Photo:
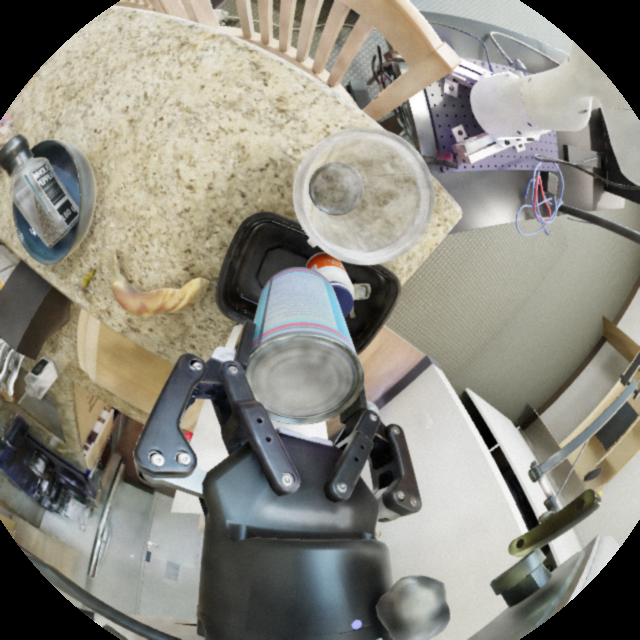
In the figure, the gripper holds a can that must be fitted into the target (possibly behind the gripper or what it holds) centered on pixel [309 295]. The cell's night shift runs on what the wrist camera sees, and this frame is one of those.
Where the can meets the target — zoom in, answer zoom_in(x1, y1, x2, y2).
zoom_in(100, 30, 480, 410)
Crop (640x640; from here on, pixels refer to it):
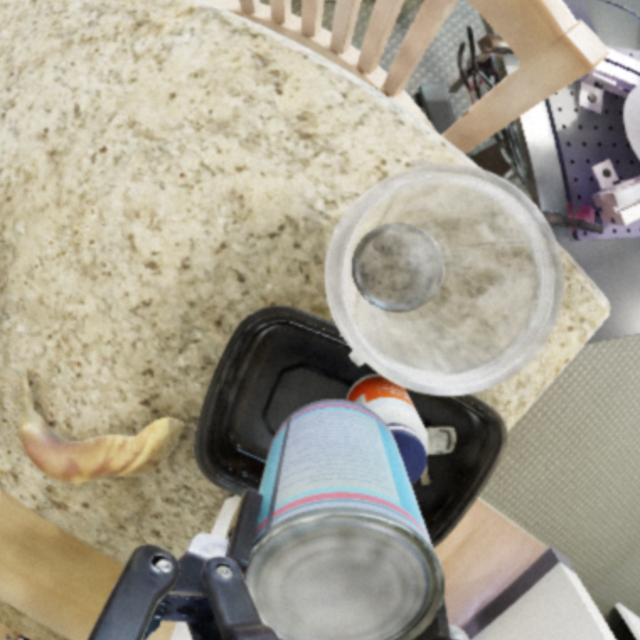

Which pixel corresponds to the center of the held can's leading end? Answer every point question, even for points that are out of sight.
(333, 458)

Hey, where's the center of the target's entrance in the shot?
(352, 447)

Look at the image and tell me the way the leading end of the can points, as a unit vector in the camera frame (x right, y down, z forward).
[-0.09, -0.50, 0.86]

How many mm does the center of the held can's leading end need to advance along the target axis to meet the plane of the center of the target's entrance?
Hard to tell at this size: roughly 51 to 84 mm. A closer look would help.

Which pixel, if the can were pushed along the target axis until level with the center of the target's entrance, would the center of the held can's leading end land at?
(332, 413)

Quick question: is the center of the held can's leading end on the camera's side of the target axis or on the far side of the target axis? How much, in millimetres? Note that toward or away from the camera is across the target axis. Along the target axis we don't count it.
camera's side, 28.0 mm

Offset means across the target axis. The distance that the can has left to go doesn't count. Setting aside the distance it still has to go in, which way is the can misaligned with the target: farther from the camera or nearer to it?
Nearer

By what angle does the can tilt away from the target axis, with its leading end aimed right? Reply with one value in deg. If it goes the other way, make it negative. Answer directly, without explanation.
-0.4
